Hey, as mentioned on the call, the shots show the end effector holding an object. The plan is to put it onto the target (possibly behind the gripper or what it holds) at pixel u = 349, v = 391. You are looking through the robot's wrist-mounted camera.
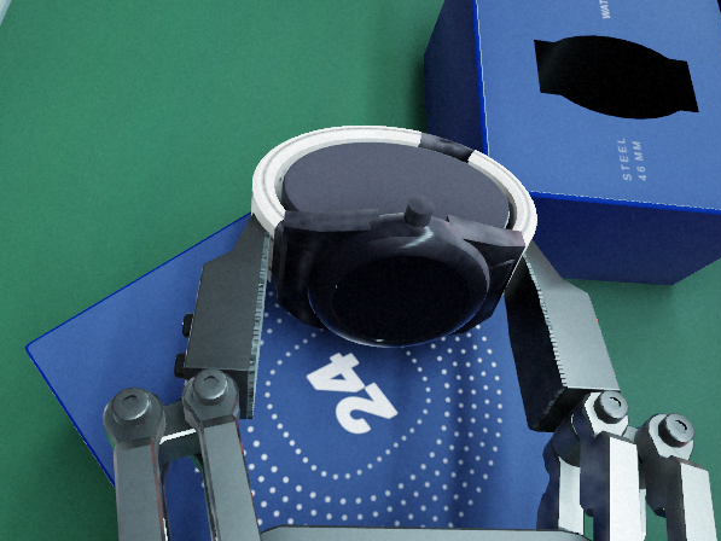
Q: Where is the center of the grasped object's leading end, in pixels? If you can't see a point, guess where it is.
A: [382, 338]
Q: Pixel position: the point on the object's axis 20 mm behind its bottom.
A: [397, 290]
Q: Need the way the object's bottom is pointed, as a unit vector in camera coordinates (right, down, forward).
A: [-0.18, 0.68, 0.71]
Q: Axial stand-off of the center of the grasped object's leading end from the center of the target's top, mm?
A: Unclear from nearly end-on: probably 8 to 28 mm. A side view would help.
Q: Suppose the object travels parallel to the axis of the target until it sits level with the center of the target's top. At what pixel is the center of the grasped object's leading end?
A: [370, 355]
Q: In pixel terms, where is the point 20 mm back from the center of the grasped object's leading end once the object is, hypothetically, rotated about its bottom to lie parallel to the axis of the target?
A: [398, 316]
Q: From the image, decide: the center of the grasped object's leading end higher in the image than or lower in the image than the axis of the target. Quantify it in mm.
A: 10.8 mm higher
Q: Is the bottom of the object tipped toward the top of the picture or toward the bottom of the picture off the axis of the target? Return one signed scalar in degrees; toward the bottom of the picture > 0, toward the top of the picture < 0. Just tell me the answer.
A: +20
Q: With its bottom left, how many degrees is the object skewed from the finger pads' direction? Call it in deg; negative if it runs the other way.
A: 0
